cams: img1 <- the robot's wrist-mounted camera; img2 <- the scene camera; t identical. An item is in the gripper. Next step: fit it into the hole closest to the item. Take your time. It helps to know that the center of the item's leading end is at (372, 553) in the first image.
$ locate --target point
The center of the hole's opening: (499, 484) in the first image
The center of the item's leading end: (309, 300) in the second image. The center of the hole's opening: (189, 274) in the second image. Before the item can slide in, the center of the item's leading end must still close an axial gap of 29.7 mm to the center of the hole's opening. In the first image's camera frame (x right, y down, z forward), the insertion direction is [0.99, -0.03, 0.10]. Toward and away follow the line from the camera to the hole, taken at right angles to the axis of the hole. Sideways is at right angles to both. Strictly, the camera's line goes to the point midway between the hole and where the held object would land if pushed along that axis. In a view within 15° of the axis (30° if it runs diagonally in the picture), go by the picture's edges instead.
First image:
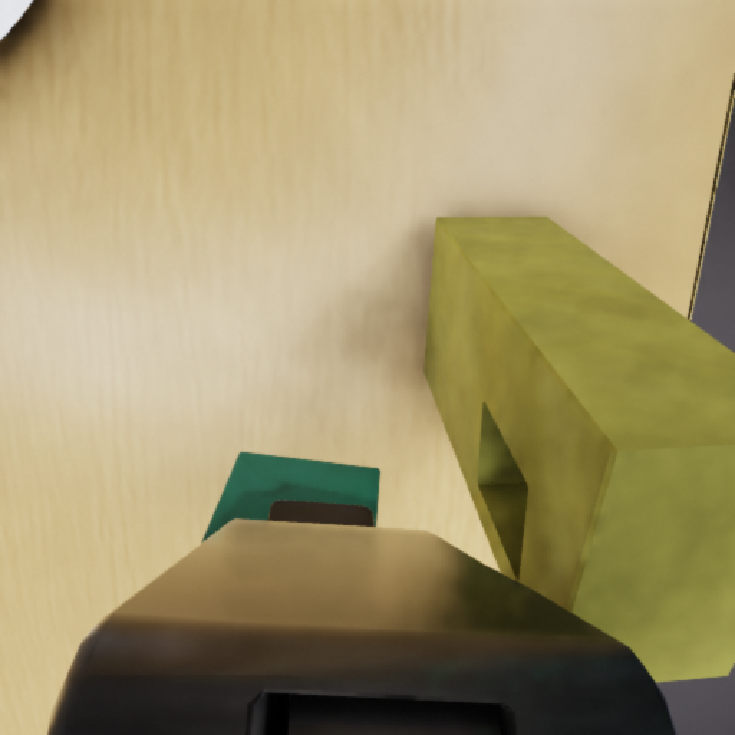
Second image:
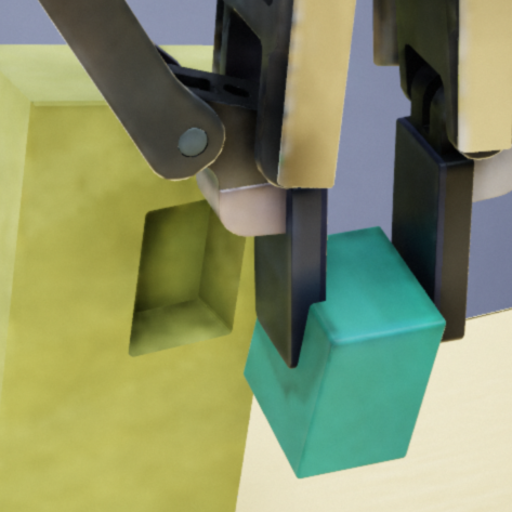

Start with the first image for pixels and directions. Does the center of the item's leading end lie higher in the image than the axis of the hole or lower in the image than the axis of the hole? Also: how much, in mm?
13.3 mm lower
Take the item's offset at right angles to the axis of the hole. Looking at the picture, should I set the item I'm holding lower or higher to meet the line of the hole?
higher
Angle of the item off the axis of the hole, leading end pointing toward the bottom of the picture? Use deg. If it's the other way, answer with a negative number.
+9.6
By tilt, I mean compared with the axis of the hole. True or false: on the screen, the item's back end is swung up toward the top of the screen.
True
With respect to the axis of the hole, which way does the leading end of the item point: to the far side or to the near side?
near side
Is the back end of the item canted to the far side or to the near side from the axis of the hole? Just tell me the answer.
far side
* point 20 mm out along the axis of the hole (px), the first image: (413, 489)
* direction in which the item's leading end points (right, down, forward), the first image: [0.99, 0.11, -0.02]
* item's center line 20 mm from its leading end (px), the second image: (347, 360)
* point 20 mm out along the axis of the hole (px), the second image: (229, 314)
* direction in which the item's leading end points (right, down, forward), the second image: [-0.27, -0.55, 0.79]
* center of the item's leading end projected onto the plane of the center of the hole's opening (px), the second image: (246, 241)
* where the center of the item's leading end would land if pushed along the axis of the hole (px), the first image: (501, 544)
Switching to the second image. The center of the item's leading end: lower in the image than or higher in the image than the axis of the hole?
higher
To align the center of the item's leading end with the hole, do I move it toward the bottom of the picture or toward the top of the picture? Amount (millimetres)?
13.0 mm down
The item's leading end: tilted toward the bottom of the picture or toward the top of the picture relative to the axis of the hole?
up
